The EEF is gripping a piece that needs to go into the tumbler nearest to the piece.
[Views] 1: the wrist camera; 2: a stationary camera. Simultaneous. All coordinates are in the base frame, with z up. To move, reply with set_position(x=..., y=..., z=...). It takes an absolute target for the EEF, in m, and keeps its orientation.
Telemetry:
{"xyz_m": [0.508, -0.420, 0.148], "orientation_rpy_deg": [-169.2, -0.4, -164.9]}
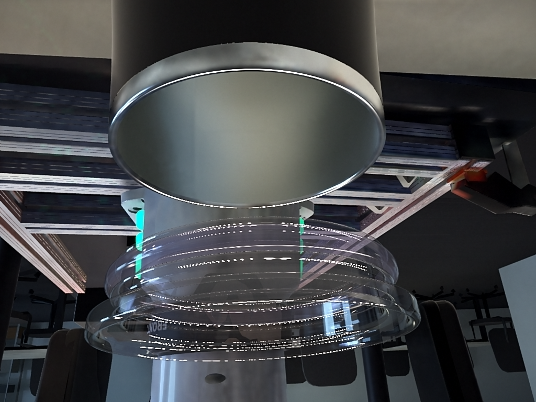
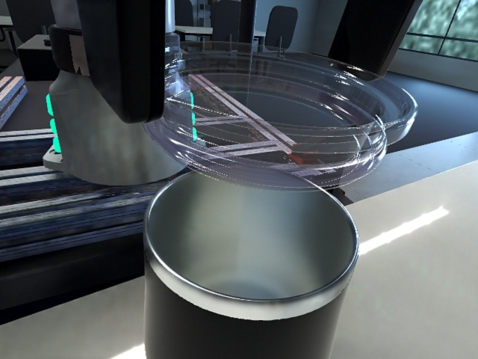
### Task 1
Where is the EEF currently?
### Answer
[0.508, -0.420, 0.148]

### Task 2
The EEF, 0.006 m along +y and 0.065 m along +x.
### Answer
set_position(x=0.573, y=-0.414, z=0.148)

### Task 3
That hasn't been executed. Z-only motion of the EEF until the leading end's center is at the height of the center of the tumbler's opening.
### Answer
set_position(x=0.508, y=-0.420, z=0.114)
